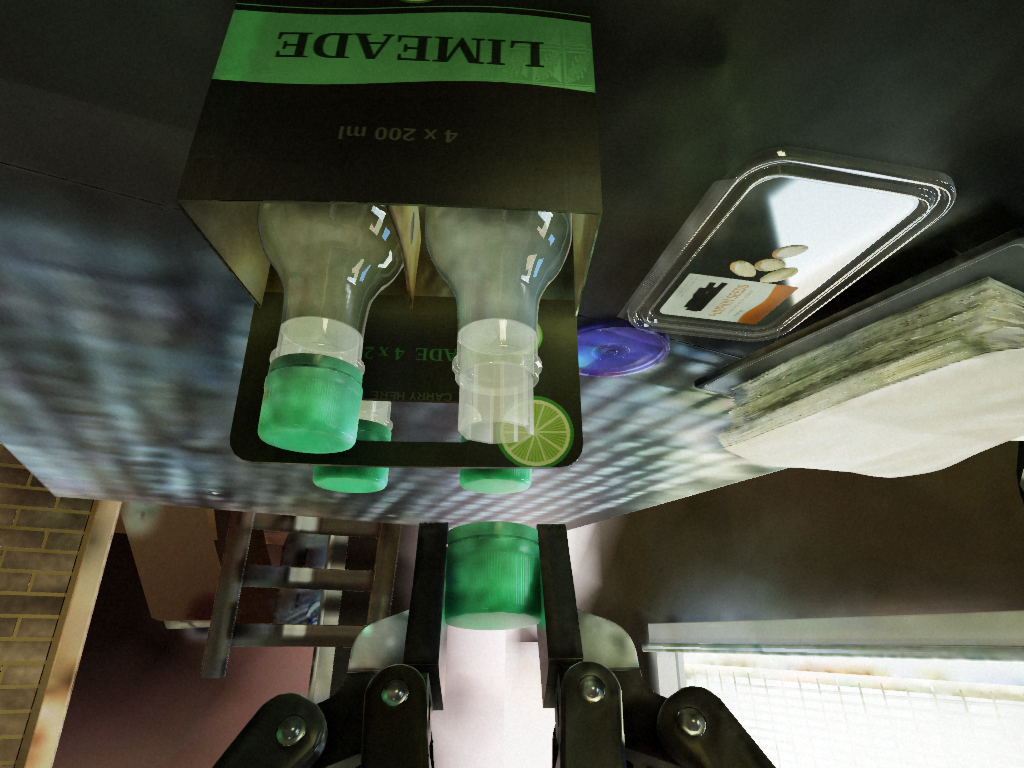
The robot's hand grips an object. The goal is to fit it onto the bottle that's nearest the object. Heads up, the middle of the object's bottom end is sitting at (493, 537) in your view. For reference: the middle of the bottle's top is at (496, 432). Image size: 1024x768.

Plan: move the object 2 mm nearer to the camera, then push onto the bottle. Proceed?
Not yet. Swing the object's tail end 9.2° further from the camera, pivoting on its leading end. Then make that move, and push it straight on.

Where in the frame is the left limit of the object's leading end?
(444, 537)

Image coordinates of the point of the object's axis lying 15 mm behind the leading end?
(492, 597)

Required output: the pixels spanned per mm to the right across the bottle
3.6

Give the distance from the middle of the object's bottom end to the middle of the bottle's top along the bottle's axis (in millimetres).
28

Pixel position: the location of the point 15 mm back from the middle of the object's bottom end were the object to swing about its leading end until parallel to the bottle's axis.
(492, 598)

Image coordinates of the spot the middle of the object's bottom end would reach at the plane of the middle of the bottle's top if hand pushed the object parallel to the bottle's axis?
(494, 434)
